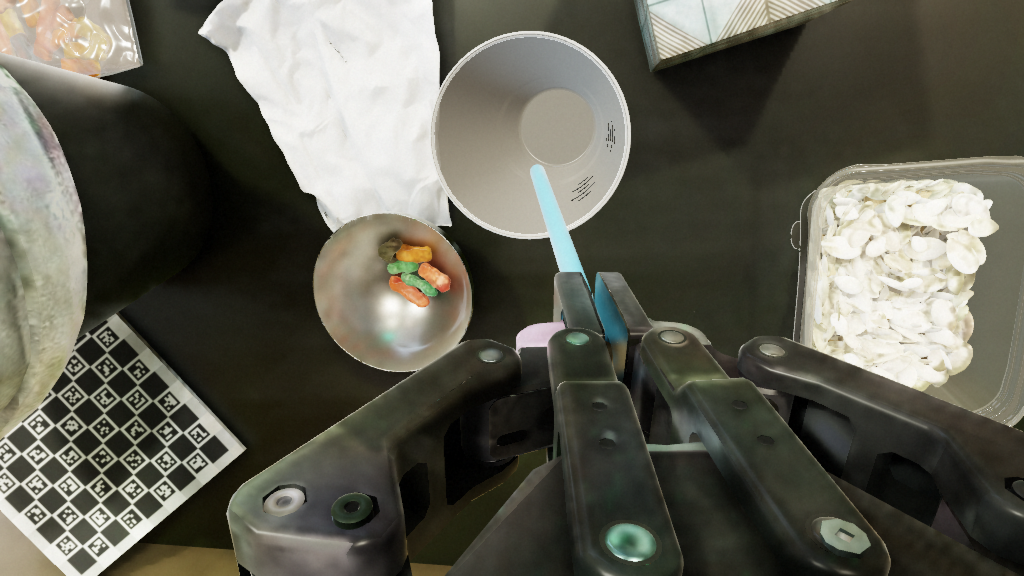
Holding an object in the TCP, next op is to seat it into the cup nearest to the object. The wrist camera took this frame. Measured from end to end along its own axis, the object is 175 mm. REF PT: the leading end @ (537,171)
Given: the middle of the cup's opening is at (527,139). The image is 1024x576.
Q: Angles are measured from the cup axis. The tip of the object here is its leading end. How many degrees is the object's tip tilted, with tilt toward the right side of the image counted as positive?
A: -12°
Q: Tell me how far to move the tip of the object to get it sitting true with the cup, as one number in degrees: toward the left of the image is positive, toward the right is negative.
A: -12°
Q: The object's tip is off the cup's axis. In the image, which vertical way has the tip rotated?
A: Up
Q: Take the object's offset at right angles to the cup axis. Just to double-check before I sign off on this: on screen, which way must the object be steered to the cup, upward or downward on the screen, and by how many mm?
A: Upward, 14.5 mm
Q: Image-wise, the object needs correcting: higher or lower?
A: Higher
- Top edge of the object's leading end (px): (537,163)
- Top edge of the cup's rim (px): (527,35)
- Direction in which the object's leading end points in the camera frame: [-0.06, -0.45, 0.89]
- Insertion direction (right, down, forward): [0.16, -0.27, 0.95]
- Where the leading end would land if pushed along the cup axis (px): (537,170)
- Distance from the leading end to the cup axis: 15.5 mm
